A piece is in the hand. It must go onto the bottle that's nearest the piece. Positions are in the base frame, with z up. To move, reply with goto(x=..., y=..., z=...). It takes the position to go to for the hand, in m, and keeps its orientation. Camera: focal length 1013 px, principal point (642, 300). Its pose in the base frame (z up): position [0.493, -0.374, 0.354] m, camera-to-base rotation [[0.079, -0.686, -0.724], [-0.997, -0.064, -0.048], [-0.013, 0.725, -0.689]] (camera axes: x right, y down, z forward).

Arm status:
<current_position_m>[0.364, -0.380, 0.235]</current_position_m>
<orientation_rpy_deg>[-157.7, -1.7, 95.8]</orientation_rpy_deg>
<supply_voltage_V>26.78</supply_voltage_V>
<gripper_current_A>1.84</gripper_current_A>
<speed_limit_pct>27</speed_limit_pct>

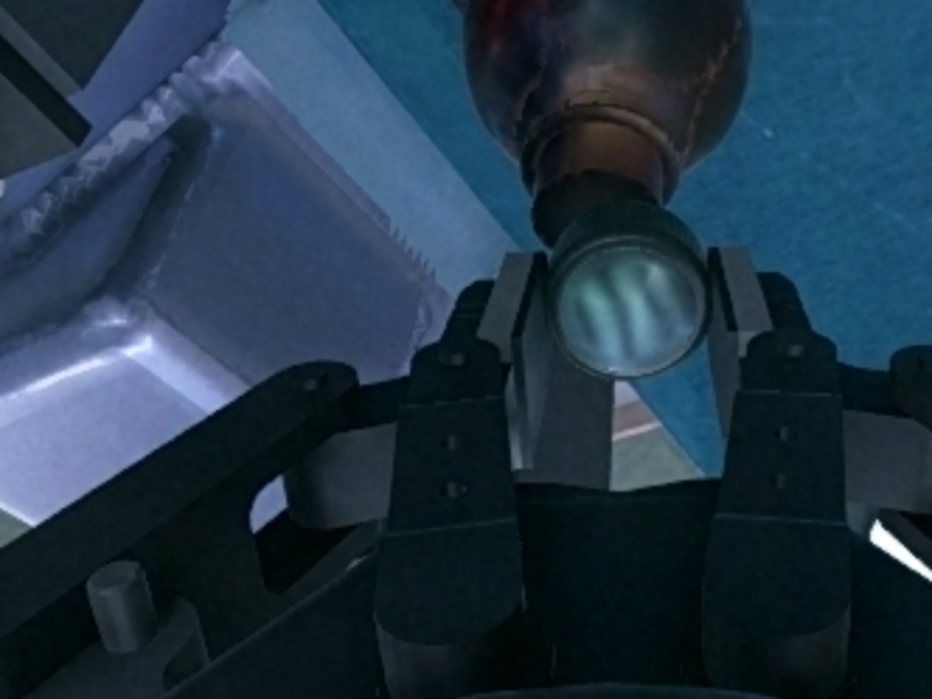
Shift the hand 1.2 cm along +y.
goto(x=0.364, y=-0.368, z=0.235)
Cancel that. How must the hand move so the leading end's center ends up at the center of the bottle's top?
goto(x=0.364, y=-0.374, z=0.221)
